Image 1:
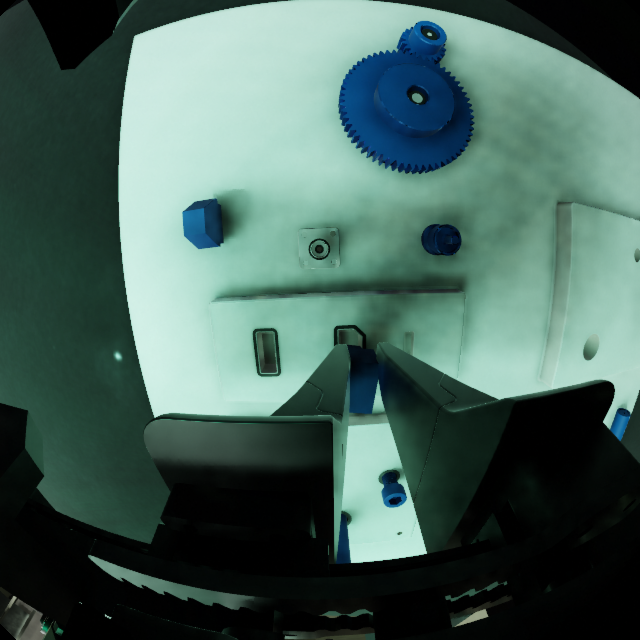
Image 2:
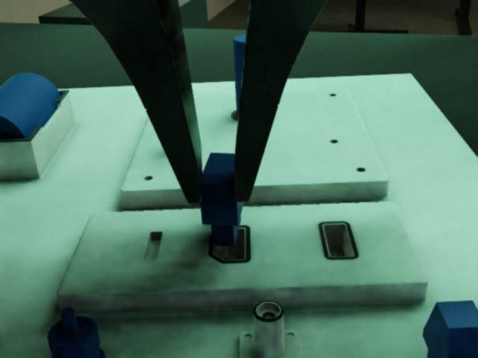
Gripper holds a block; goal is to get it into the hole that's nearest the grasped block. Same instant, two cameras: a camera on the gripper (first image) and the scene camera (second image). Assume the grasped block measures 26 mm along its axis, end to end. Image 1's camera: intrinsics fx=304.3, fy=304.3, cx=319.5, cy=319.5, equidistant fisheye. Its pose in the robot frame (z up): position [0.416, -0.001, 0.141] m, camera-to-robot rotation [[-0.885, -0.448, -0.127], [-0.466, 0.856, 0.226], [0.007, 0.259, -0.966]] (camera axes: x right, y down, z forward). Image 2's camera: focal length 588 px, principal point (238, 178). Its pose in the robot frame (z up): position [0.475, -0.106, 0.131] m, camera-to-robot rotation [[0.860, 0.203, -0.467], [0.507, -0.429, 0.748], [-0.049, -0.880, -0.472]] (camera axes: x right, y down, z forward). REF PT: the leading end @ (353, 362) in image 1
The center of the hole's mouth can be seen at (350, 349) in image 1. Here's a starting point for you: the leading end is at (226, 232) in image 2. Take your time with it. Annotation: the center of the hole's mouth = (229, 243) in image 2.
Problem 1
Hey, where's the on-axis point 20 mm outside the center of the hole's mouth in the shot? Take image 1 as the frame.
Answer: (355, 368)
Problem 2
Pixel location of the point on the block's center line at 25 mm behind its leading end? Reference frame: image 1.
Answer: (360, 387)
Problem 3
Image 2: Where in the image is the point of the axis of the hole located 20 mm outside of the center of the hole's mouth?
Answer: (226, 193)
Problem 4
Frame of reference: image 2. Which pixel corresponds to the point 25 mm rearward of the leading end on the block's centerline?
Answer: (222, 170)
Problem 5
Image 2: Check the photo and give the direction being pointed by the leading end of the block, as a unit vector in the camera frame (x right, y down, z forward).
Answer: [0.04, 0.87, 0.50]
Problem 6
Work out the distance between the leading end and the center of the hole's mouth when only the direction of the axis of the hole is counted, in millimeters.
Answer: 0.8 mm
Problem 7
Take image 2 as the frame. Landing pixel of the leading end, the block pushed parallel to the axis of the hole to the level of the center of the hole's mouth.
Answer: (226, 234)
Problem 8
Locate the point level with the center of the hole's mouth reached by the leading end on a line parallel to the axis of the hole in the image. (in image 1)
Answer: (353, 362)
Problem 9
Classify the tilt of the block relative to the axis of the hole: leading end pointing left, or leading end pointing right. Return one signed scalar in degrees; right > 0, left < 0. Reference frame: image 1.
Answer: 0
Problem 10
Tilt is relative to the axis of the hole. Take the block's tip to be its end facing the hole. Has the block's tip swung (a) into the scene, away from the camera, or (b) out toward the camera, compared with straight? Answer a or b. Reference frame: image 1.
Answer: a
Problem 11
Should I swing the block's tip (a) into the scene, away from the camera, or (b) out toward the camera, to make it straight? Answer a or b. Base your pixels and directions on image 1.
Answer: b
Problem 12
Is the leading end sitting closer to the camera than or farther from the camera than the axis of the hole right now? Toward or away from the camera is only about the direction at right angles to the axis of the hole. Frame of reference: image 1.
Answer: farther
